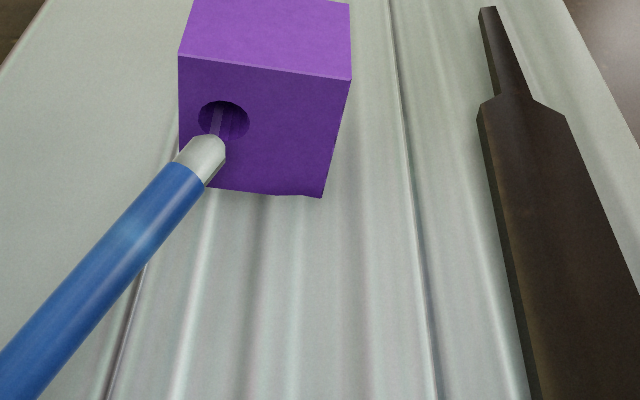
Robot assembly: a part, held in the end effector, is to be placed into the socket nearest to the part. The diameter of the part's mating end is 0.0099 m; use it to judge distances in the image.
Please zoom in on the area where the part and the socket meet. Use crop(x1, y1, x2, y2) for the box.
crop(70, 0, 350, 280)
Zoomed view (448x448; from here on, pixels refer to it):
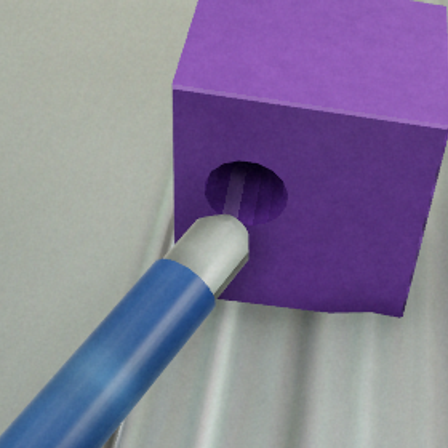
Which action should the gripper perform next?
Swing the part's tail end 24° right and 12° towards the camera, pivoting on its leading end. Move the part 4 mm away from the camera. Then guide it straight in.
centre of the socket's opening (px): (246, 194)
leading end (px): (233, 227)
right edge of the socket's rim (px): (287, 203)
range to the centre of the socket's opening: 14.8 cm
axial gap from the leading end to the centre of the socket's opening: 13 mm
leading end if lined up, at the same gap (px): (235, 250)
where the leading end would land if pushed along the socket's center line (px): (244, 171)
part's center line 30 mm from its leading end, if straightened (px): (199, 396)
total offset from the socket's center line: 4 mm
